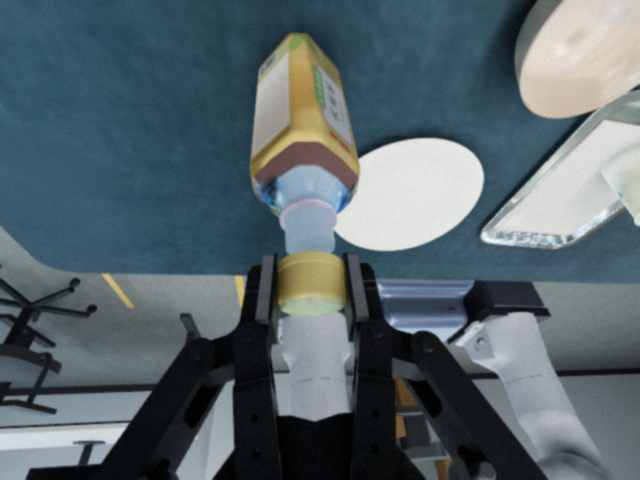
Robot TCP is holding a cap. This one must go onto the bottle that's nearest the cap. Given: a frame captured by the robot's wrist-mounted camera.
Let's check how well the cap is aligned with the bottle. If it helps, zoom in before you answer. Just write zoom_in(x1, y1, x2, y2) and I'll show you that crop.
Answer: zoom_in(220, 170, 400, 350)
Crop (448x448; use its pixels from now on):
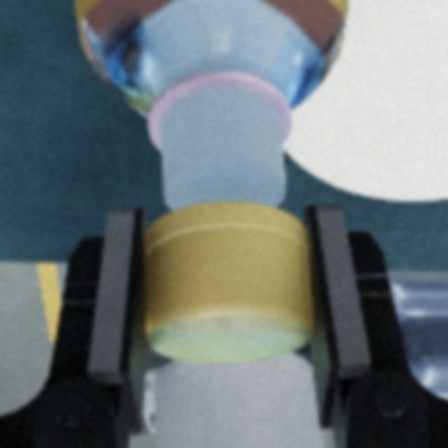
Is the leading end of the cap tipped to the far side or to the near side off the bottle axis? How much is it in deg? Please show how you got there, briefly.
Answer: Leading end at [225, 238]
20 mm back along its center line: [228, 336]
If it were straight, that would be at [230, 330]
The difference has a component of 6.6 px to the far side
At about 2.44 px/mm, that's 6.6 / 2.44 = 2.7 mm
Its tail end leans asin(2.7 / 20) = 8° that way, so its leading end points to the near side
Final answer: 8 degrees to the near side
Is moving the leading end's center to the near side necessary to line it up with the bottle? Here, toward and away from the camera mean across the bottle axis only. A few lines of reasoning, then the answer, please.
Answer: Leading end at [225, 238], bottle at [224, 193]
Gap along the axis ≈ 17.7 mm
Pushed straight on, it lands at [221, 168]
Its miss has a component of 25.7 px to the near side
Scale that way ≈ 2.79 px/mm
Offset = 25.7 / 2.79 = 9.2 mm
Final answer: No
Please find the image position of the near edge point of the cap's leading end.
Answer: [223, 200]
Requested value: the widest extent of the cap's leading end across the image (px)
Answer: 162
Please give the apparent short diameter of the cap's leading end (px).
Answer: 70
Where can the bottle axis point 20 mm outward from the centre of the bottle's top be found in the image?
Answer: [228, 272]
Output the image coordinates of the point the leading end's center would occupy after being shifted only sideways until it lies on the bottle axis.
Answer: [228, 262]
